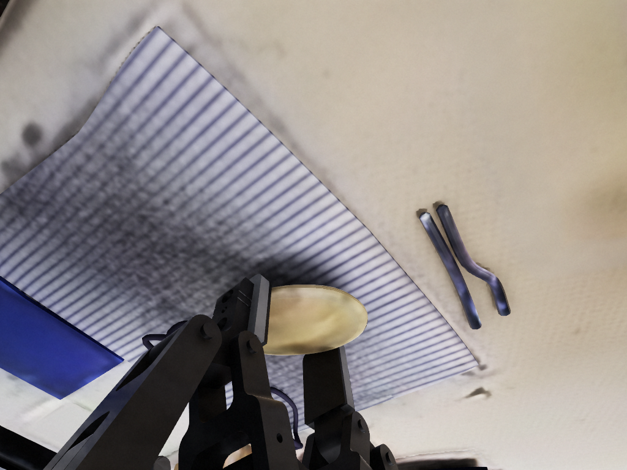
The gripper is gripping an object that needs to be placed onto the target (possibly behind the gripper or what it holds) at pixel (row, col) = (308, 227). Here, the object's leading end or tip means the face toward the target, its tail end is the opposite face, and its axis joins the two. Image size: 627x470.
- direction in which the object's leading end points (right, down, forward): [0.18, -0.66, 0.73]
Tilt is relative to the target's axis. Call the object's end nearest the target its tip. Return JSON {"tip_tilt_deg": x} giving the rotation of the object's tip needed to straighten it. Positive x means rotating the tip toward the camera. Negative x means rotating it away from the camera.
{"tip_tilt_deg": -9}
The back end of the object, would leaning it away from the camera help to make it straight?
No
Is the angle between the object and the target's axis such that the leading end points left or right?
right
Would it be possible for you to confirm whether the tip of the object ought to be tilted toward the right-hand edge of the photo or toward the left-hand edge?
It ought to be tilted toward the left-hand edge.
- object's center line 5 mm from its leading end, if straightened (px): (290, 325)
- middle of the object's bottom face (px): (292, 317)
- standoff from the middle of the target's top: 11 mm
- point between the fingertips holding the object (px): (288, 327)
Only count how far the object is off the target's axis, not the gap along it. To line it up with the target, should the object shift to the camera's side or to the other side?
the other side
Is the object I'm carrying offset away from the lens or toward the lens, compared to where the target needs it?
It's offset toward the lens.
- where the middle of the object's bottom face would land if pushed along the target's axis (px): (295, 301)
